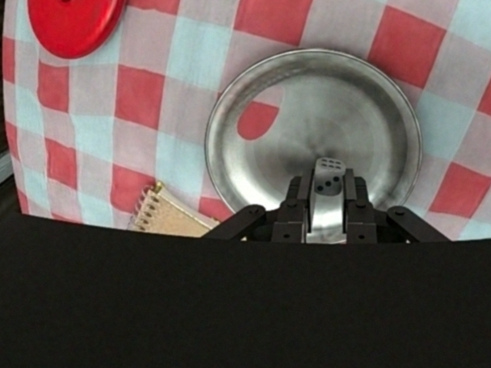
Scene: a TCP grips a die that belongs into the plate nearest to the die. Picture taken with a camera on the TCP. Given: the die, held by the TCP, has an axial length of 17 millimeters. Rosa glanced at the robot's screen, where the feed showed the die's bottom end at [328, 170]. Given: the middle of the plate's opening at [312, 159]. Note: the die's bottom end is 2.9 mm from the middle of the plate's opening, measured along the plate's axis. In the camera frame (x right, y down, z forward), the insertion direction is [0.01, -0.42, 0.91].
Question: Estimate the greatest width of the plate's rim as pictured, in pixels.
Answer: 208 px
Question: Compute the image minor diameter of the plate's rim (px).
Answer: 188 px
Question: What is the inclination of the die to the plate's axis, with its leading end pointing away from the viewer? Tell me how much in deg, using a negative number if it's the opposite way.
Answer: 0
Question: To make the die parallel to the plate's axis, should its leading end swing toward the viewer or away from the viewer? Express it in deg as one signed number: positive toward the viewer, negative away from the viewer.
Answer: 0
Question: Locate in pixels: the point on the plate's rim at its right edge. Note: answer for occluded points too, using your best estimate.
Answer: [416, 162]
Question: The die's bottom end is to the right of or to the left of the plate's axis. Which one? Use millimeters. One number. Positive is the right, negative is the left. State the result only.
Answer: 10.3
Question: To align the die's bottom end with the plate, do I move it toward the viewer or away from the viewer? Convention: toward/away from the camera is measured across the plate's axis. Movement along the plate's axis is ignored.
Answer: toward
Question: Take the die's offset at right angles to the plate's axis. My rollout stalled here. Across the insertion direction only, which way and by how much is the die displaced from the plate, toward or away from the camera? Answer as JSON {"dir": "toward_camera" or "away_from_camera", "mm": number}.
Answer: {"dir": "away_from_camera", "mm": 6.0}
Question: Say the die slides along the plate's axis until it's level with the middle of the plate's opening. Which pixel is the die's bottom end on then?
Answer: [328, 168]
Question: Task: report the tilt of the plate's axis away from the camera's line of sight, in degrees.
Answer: 25°
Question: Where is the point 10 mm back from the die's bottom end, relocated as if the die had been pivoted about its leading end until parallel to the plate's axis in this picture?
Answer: [328, 178]
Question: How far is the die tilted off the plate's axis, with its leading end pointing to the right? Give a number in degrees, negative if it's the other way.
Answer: 1
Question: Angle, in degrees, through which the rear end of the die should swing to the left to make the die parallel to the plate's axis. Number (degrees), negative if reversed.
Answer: -1
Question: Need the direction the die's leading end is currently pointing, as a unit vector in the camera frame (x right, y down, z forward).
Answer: [0.03, -0.42, 0.91]
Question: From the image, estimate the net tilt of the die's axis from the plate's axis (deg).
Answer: 1°
